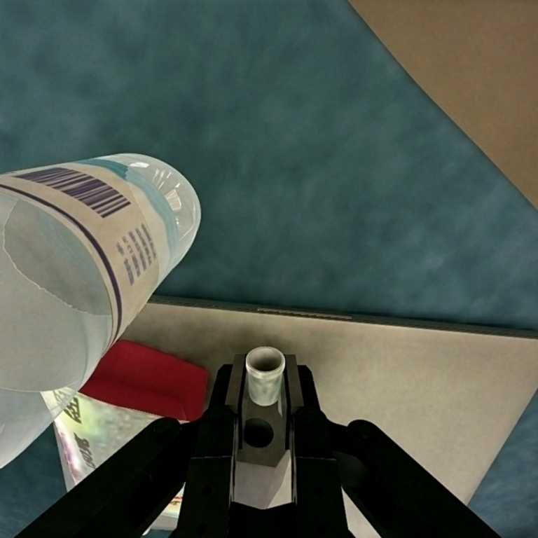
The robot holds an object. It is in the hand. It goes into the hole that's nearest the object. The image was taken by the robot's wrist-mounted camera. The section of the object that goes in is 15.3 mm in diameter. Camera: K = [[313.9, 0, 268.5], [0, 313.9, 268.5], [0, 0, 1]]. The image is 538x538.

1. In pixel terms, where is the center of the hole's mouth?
(257, 432)
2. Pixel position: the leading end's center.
(264, 394)
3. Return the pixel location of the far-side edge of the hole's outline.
(260, 418)
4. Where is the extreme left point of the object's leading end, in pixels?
(249, 392)
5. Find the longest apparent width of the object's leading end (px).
31
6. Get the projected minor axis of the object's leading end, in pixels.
25
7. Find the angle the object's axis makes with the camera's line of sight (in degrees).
41
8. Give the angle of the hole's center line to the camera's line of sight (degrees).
39
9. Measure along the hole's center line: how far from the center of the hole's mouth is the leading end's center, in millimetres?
25.2 mm
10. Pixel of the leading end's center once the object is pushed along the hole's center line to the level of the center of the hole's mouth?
(256, 431)
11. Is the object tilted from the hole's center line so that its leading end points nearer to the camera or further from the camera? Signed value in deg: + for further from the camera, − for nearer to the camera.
4
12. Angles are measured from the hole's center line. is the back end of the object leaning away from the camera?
no
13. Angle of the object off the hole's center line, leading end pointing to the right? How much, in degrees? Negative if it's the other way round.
8
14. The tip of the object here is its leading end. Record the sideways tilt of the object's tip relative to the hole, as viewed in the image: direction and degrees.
Right, 8°
